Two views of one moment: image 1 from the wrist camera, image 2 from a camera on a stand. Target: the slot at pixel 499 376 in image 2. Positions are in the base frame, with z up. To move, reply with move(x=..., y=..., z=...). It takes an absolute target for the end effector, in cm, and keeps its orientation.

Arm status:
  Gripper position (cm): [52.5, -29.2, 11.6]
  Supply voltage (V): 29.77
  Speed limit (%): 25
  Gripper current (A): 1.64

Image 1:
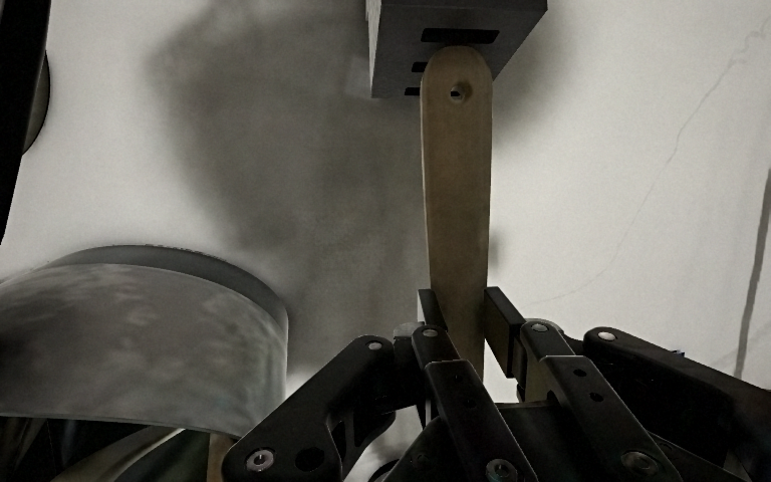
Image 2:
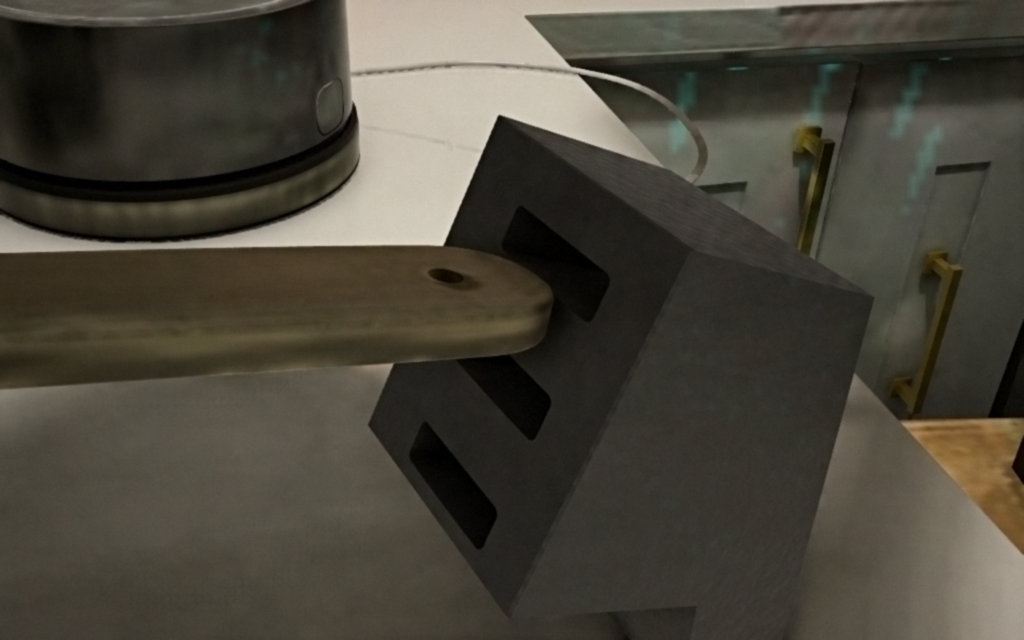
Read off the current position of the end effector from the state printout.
[52.5, -29.2, 11.6]
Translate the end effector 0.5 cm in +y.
move(x=52.5, y=-28.7, z=11.6)
